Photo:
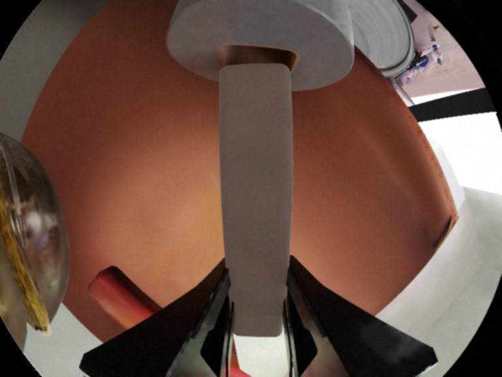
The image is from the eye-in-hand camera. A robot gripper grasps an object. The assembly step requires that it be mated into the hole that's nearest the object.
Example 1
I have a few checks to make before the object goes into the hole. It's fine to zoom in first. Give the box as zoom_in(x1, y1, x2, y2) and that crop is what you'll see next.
zoom_in(140, 0, 430, 290)
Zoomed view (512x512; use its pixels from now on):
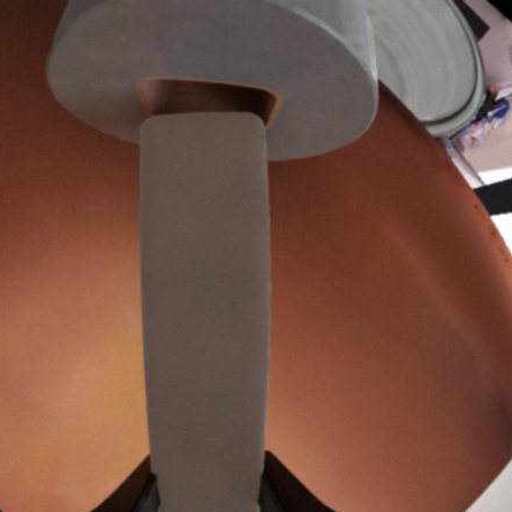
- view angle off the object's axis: 65 deg
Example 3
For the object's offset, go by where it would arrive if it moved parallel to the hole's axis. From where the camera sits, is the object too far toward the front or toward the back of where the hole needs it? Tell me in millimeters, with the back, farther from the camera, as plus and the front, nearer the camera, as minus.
+2.0 mm
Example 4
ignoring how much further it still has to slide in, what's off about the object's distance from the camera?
it's too far
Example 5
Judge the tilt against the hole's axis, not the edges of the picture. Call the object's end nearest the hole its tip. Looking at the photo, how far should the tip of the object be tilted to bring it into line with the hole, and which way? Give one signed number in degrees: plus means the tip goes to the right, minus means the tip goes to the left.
8°
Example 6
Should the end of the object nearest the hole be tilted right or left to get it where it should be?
right
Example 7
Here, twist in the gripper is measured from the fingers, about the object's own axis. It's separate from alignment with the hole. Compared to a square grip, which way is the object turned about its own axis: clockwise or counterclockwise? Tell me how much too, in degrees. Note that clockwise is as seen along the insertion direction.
counterclockwise, 3 deg
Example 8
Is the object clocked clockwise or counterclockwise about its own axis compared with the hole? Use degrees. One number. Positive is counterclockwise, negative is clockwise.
2
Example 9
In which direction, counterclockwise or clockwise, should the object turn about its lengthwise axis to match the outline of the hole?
clockwise
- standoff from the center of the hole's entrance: 4.6 mm
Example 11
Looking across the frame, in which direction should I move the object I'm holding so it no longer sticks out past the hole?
To the right.
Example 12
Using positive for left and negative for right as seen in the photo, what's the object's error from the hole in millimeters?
+0.8 mm
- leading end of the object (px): (202, 124)
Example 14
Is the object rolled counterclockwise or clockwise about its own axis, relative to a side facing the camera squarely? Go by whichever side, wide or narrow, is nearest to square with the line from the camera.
counterclockwise
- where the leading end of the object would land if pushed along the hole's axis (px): (205, 108)
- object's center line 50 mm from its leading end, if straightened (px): (176, 329)
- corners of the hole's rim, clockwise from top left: (139, 78), (279, 92), (264, 131), (153, 119)
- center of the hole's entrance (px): (208, 105)
